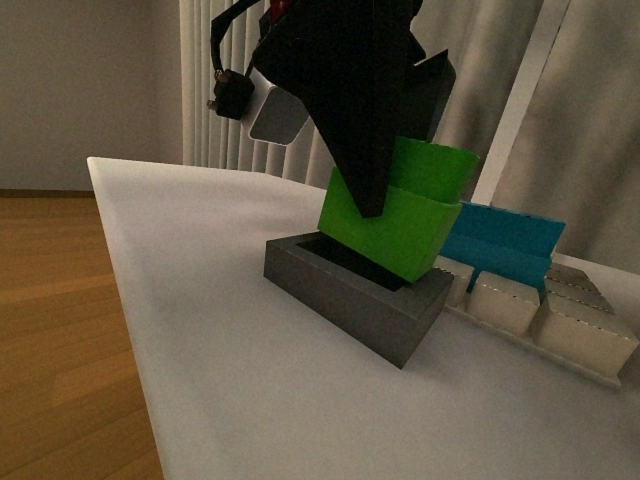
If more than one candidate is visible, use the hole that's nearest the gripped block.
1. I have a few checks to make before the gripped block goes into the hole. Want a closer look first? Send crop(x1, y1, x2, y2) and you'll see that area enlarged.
crop(230, 30, 540, 340)
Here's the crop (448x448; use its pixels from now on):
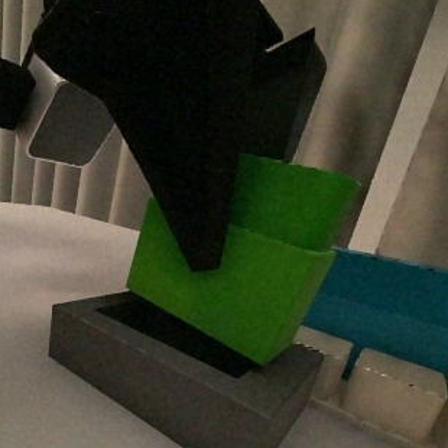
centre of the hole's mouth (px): (178, 329)
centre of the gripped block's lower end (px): (203, 315)
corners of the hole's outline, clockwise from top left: (92, 309), (142, 298), (273, 352), (238, 379)
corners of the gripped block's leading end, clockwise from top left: (124, 287), (165, 281), (290, 345), (262, 367)
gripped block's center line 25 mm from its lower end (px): (226, 255)
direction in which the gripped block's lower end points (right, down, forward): [-0.25, 0.89, 0.38]
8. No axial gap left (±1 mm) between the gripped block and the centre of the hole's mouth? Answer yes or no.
no
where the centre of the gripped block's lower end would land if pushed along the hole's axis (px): (199, 332)
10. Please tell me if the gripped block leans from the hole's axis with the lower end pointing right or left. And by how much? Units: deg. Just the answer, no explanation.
6.5 degrees left
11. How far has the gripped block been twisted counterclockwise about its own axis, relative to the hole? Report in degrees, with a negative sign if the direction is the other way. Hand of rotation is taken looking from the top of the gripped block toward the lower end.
-0.4
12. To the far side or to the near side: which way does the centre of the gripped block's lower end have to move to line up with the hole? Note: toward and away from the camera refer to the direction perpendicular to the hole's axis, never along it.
near side
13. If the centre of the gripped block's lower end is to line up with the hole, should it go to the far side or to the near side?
near side
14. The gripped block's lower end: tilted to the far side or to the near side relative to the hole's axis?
far side
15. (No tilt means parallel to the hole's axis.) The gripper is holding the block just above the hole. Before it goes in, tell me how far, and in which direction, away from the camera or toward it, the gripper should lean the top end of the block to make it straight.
3.0 degrees, away from the camera
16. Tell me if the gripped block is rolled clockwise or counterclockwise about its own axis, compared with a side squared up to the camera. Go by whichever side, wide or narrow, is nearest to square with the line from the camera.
clockwise
